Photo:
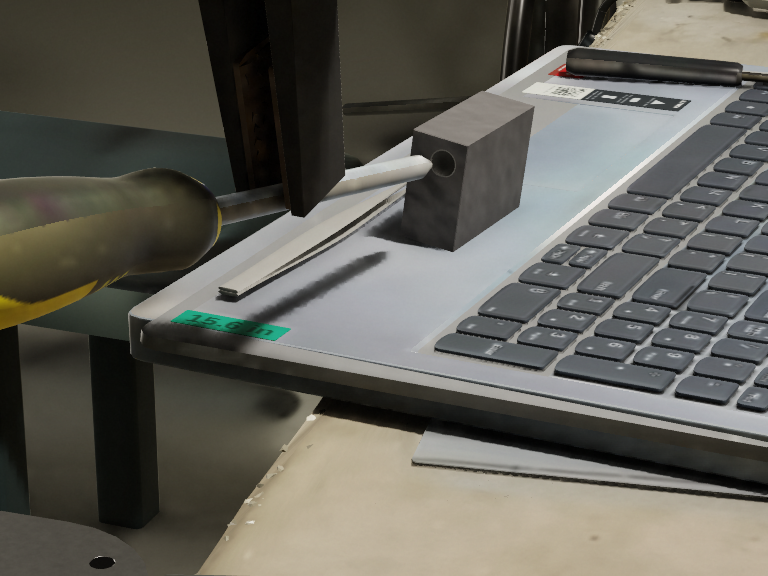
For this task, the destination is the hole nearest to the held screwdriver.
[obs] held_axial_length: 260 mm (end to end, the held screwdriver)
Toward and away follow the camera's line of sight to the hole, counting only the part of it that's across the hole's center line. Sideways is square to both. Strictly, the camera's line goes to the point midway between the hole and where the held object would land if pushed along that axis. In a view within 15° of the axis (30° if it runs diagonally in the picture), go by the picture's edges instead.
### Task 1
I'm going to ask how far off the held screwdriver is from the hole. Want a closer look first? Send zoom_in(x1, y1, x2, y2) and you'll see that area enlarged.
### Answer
zoom_in(370, 110, 480, 220)
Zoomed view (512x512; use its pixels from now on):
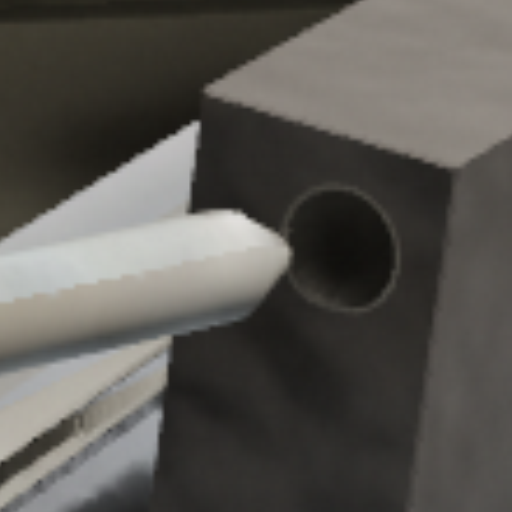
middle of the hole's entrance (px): [339, 250]
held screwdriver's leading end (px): [278, 254]
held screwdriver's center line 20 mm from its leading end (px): [149, 282]
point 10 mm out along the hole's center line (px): [274, 289]
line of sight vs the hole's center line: 32°

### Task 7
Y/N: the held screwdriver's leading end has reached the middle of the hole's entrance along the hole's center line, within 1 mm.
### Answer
no
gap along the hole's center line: 9.8 mm
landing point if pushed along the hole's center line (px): [342, 215]

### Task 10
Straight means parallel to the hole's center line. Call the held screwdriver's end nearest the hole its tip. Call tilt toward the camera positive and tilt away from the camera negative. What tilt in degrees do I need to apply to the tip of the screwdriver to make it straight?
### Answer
+7°

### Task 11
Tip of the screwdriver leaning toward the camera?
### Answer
No

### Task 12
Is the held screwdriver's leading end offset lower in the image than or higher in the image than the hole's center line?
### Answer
higher

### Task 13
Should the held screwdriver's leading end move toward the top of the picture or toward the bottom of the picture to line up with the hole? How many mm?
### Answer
2.0 mm down

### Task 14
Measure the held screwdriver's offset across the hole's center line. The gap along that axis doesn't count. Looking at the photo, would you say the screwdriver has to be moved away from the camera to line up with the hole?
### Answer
Yes

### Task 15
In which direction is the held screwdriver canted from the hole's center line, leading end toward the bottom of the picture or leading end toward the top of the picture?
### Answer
down

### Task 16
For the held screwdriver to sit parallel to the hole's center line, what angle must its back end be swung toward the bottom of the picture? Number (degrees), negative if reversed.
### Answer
8
